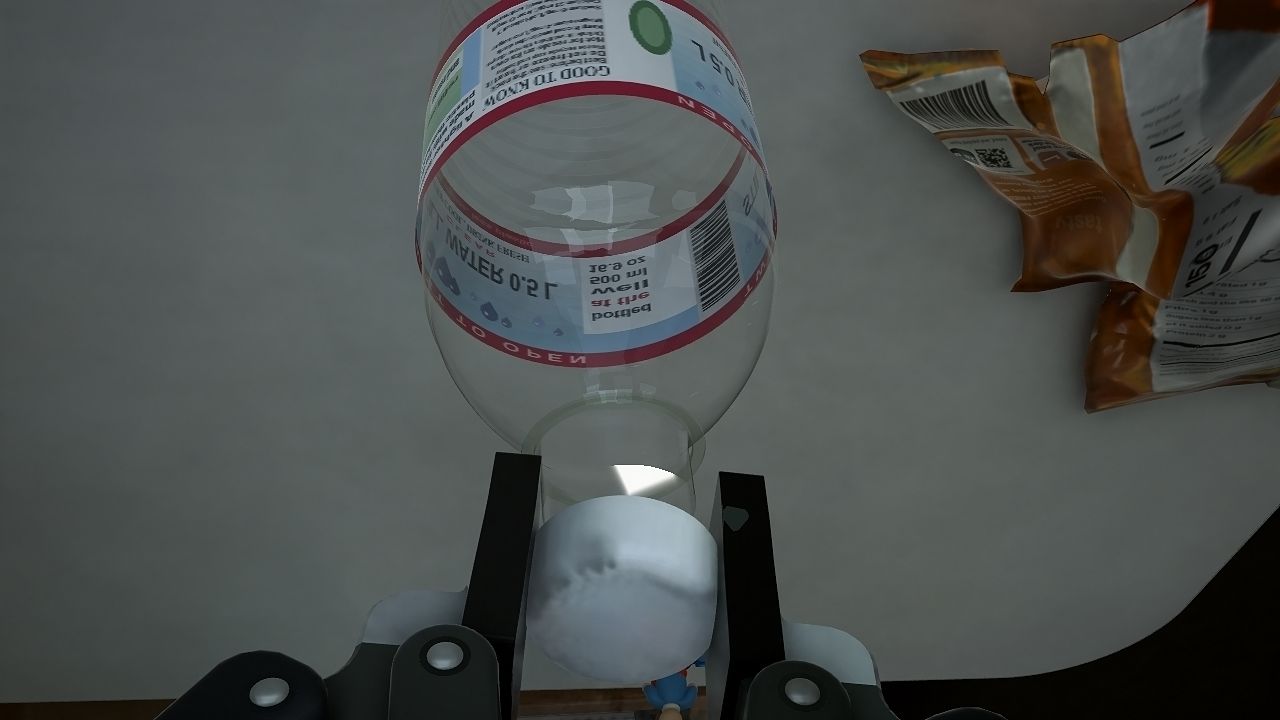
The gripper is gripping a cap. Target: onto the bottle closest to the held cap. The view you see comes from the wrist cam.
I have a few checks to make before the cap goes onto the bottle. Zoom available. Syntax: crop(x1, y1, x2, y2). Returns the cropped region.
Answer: crop(500, 430, 760, 690)
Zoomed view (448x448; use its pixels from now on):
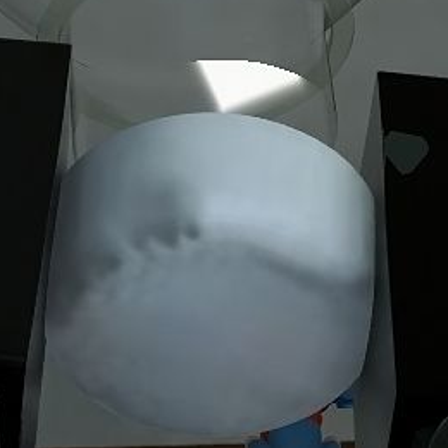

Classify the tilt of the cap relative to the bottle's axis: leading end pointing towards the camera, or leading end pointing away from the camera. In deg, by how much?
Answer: 11.6° away

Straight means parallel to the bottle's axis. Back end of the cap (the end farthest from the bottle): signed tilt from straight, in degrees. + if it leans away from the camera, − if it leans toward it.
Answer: -11.6°
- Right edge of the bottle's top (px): (340, 126)
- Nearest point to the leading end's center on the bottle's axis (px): (210, 183)

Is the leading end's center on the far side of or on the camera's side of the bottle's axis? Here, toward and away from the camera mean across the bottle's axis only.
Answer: Far side

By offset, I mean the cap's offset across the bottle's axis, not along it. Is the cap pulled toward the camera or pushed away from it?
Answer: pushed
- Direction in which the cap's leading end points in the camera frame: [0.01, -0.60, 0.80]
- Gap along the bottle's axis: 4.3 mm
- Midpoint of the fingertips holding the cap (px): (219, 153)
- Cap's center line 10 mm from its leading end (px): (210, 321)
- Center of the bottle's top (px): (206, 140)

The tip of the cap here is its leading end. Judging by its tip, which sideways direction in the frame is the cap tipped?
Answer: Right

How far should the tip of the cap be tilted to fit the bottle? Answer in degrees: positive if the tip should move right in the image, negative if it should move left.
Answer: -5.7°
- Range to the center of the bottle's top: 16.7 cm
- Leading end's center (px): (214, 230)
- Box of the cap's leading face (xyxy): [48, 108, 381, 341]
